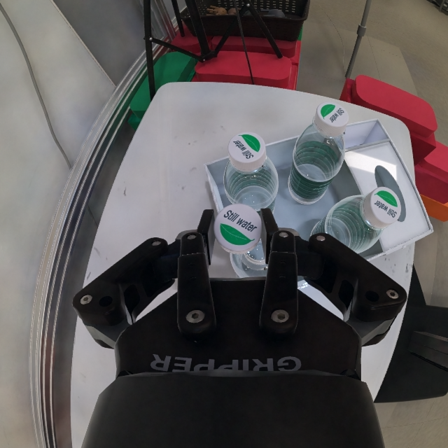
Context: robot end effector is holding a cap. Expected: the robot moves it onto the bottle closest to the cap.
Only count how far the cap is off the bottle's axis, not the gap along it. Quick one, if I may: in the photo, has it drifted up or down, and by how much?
Up, 9.7 mm
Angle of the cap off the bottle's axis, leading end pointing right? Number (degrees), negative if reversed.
-5
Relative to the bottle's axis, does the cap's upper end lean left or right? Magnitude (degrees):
5° right
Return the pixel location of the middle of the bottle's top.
(259, 245)
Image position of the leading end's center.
(238, 231)
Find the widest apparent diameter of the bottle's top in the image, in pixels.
36
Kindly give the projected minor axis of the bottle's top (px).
35
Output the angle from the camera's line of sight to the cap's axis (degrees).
10
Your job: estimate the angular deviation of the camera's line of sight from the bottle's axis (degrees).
8
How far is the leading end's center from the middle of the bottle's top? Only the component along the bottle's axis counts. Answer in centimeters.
Hard to tell from nearly end-on: about 0.00 to 1.60 cm. A side view would help.
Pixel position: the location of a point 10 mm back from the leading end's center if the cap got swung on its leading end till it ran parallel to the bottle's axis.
(236, 228)
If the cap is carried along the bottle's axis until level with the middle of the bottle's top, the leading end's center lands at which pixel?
(239, 232)
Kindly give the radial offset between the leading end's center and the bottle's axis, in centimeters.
1.75
